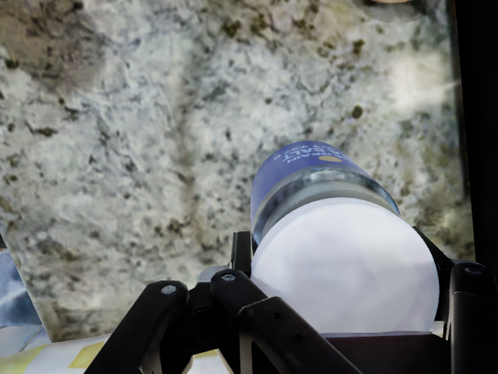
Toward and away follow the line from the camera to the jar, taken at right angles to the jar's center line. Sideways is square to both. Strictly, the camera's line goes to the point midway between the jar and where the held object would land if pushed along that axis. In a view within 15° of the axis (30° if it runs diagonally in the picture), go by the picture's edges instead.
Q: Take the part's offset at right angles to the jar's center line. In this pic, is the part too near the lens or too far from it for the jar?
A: Too far
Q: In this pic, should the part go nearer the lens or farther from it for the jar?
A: Nearer
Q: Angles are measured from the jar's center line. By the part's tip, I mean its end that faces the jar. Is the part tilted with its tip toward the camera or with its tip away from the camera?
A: It's tilted 8° with its tip away from the camera.
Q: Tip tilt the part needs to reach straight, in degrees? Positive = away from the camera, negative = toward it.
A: -8°
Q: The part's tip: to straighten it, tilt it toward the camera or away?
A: Toward, by 8°.
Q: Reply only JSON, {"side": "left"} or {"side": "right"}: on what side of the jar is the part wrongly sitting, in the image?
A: {"side": "left"}
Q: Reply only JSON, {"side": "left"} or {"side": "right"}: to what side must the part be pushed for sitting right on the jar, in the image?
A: {"side": "right"}
